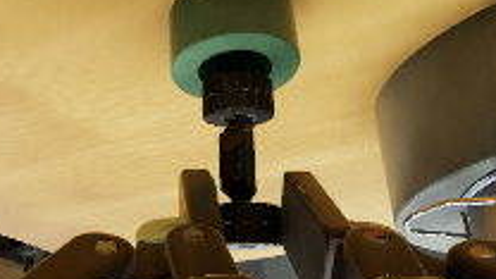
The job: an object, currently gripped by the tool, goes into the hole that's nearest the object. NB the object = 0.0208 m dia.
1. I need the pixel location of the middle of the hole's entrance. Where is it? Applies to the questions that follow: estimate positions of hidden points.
(234, 70)
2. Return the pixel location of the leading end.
(236, 82)
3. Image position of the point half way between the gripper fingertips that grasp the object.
(243, 202)
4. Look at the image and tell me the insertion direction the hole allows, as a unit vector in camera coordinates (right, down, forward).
[0.01, -0.91, 0.42]
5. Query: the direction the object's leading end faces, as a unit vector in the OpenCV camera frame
[0.01, -0.97, 0.25]
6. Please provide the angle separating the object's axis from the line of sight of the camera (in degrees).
70 degrees
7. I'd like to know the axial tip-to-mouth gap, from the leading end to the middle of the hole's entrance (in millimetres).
2.4 mm
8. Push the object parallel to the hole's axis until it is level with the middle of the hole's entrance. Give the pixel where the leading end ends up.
(236, 75)
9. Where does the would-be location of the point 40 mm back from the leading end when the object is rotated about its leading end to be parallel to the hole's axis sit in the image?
(247, 210)
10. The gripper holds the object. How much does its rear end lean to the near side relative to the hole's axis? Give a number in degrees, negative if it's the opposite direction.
-10
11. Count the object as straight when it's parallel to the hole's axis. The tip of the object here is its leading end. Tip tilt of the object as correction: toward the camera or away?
As correction, the tip should be tilted 10° away from the camera.
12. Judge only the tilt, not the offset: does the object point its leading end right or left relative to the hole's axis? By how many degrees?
right, 2 degrees
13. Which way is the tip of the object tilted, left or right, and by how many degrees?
Right, 2 degrees
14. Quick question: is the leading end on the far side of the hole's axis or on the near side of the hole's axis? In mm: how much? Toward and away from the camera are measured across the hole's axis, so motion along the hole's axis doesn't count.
far side, 2.9 mm
